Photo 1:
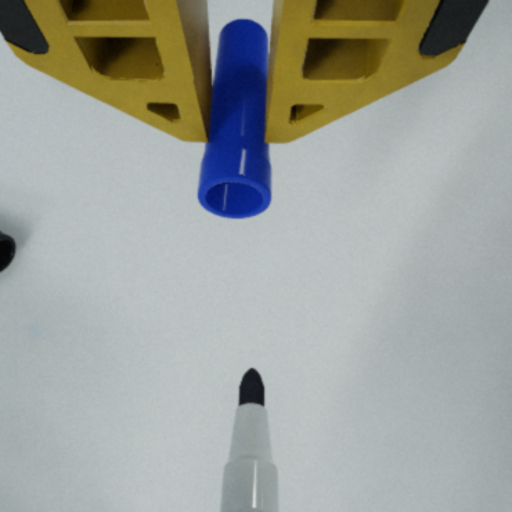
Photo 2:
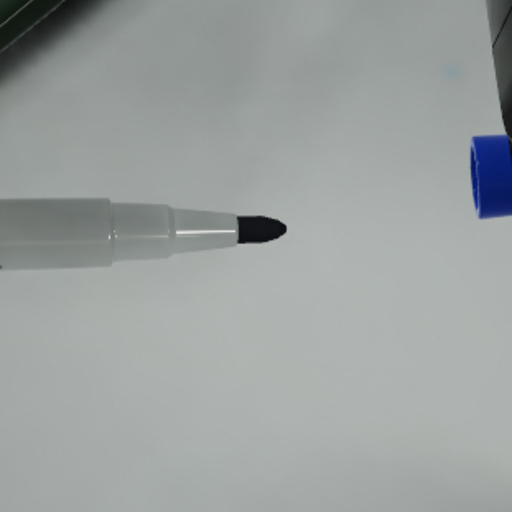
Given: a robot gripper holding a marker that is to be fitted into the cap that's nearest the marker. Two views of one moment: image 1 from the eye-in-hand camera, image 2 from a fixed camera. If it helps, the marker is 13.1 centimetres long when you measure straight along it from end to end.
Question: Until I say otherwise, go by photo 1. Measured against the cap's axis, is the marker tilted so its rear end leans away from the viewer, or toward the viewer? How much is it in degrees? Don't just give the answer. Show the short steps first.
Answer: If it were straight, the marker would be seen about 72° from end-on
It's seen about 57° from end-on
Its rear end leans 72 - 57 = 15° toward the viewer, so its leading end points away from the viewer
=> toward, 15°

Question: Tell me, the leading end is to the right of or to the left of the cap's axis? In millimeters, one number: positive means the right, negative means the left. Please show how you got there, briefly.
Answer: Leading end at [252, 369], cap at [234, 199]
Gap along the axis ≈ 32.0 mm
Pushed straight in, it lands at [260, 207]
Its miss has a component of 26.2 px to the right
Scale that way ≈ 5.31 px/mm
Offset = 26.2 / 5.31 = 4.9 mm
=> 4.9

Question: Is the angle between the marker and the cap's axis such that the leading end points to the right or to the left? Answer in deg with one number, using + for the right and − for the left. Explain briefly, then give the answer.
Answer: Leading end at [252, 369]
20 mm back along its center line: [250, 470]
If it were straight, that would be at [246, 479]
The difference has a component of 2.3 px to the right
At about 5.87 px/mm, that's 2.3 / 5.87 = 0.4 mm
Its rear end leans asin(0.4 / 20) = 1° that way, so its leading end points to the left
=> -1

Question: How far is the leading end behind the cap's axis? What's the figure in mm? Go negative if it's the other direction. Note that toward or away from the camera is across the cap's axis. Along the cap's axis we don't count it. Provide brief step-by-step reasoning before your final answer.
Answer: Photo 1: leading end at [252, 369], cap at [234, 199]
Photo 2: leading end at [286, 228], cap at [474, 178]
Let g be the gap along the axis, d the offset away from photo 1's camera, and s the offset to the right in photo 1
s ≈ 4.9 mm
In photo 1 it looks 28.4 mm out along the axis: 0.85 g + 0.53 d - 0.01 s = 28.4
In photo 2 it looks 32.0 mm out along the axis: 1.0 g + 0.08 d - 0.03 s = 32.0
Solving: g = 32.0 mm, d = 2.4 mm
=> 2.4
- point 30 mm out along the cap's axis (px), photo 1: [225, 353]
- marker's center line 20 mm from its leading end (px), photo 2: [166, 231]
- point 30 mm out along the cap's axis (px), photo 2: [295, 195]
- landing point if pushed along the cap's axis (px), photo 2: [476, 210]
